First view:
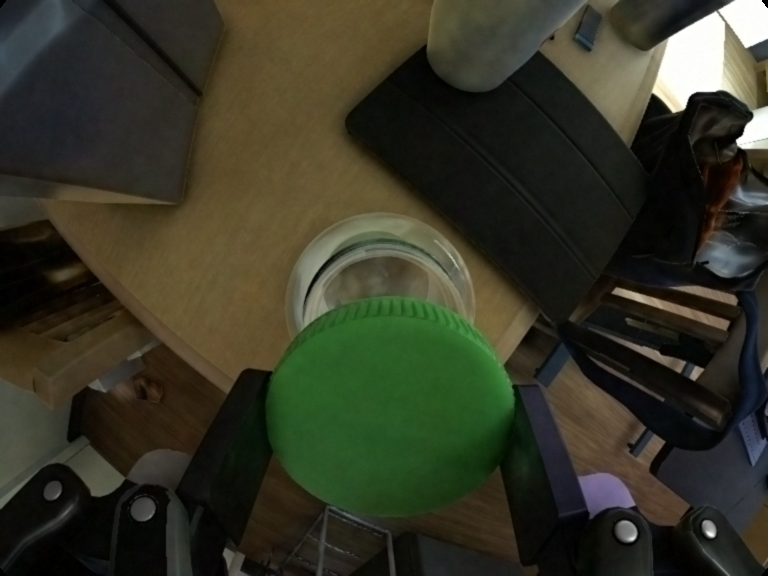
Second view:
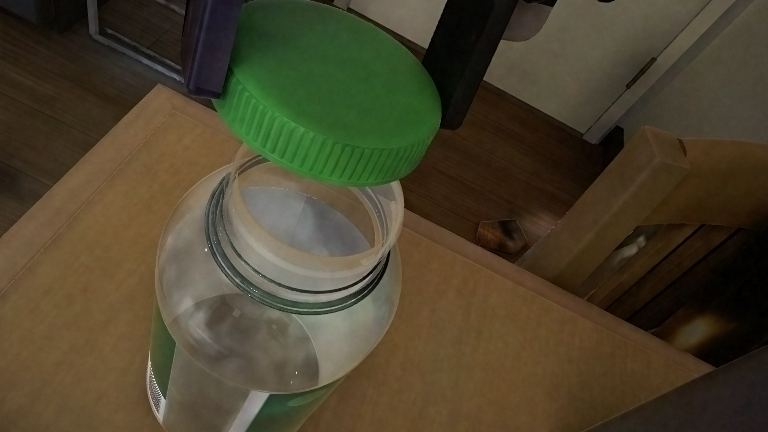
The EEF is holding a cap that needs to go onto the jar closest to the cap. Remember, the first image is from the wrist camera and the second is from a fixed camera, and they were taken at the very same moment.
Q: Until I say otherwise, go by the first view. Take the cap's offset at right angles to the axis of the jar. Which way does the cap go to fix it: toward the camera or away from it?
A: Toward the camera, 15.8 mm.

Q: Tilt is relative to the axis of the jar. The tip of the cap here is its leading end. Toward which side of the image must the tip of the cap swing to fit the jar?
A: Left

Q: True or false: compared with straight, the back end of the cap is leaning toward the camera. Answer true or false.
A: false
